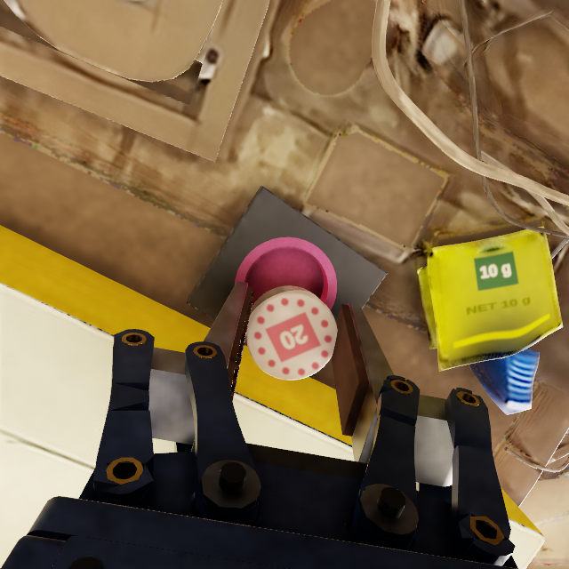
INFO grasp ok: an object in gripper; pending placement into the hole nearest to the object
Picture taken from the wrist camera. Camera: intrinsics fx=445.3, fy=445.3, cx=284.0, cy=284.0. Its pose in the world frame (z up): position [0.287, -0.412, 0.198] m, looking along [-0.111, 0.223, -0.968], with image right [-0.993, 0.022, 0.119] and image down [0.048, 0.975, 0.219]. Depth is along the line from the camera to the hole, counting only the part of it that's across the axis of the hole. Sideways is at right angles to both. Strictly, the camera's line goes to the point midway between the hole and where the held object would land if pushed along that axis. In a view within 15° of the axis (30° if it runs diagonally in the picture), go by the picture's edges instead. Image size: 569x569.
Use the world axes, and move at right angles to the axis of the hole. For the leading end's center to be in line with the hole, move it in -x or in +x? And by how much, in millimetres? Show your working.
Move right ≈ 6.1 mm, along [-0.92, -0.39, 0.00]
Move away from the camera ≈ -12.7 mm, along [-0.39, 0.92, 0.00]
x: 6.1 × -0.92 + -12.7 × -0.39 = -0.7 mm
=> -x, 0.7 mm
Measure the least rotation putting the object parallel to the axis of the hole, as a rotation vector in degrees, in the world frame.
[-3, 0, 0]
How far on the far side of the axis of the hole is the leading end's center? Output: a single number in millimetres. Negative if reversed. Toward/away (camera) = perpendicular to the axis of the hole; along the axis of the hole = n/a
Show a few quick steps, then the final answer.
Leading end at (288, 326), hole at (286, 288)
Gap along the axis ≈ 9.1 mm
Pushed straight in, it lands at (285, 320)
Its miss has a component of 28.2 px away from the camera
Scale that way ≈ 2.22 px/mm
Offset = 28.2 / 2.22 = 12.7 mm
=> +12.7
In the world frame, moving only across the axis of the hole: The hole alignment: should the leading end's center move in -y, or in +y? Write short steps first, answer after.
Move right ≈ 6.1 mm, along [-0.92, -0.39, 0.00]
Move away from the camera ≈ -12.7 mm, along [-0.39, 0.92, 0.00]
y: 6.1 × -0.39 + -12.7 × 0.92 = -14.1 mm
=> -y
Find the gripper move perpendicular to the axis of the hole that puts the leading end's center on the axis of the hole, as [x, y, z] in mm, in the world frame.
[-0.7, -14.1, 0.0]
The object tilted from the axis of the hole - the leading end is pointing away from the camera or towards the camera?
Away
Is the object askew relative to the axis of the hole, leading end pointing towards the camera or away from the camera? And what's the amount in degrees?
Away, 3°
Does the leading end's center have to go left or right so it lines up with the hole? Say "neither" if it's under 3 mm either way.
Right
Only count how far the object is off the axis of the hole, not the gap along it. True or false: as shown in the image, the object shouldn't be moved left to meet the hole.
True
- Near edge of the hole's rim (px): (268, 250)
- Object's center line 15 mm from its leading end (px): (292, 336)
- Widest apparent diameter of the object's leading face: 84 px
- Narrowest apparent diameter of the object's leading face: 80 px
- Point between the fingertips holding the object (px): (293, 318)
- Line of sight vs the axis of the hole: 15°
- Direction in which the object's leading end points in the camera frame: [-0.11, -0.16, 0.98]
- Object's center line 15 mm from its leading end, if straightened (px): (293, 339)
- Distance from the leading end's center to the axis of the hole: 14.1 mm
